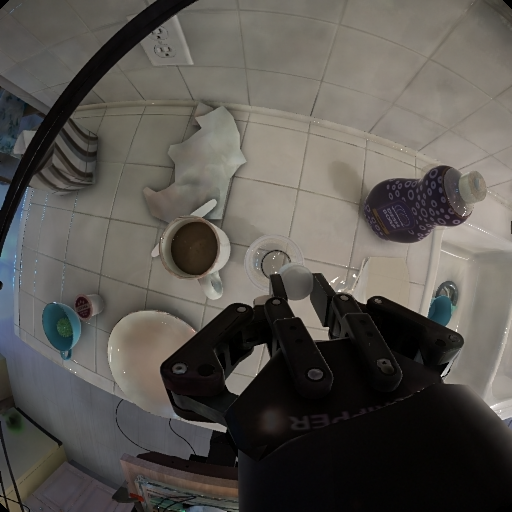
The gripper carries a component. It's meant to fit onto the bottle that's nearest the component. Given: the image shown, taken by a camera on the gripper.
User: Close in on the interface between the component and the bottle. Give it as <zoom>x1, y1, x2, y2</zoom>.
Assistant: <zoom>240, 240, 340, 340</zoom>
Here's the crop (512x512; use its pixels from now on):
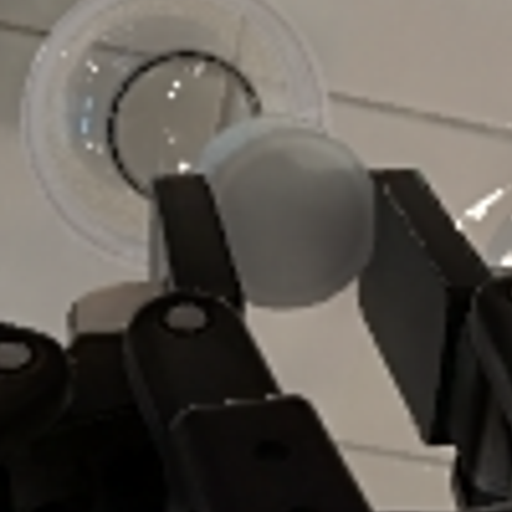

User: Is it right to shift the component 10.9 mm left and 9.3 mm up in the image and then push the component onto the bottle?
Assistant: No. Swing the component's back end 5° left and 5° up in the image, pivoting on its leading end. Then make that move, and push it straight on.
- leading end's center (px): (272, 203)
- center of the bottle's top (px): (187, 131)
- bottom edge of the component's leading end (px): (269, 291)
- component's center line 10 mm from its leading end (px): (287, 217)
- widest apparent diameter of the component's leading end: 182 px
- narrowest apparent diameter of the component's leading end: 172 px
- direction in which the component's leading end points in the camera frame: [-0.05, -0.09, 0.99]
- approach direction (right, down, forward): [0.04, 0.00, 1.00]
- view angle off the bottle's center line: 4°
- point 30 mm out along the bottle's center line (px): (197, 139)
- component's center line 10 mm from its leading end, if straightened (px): (280, 211)
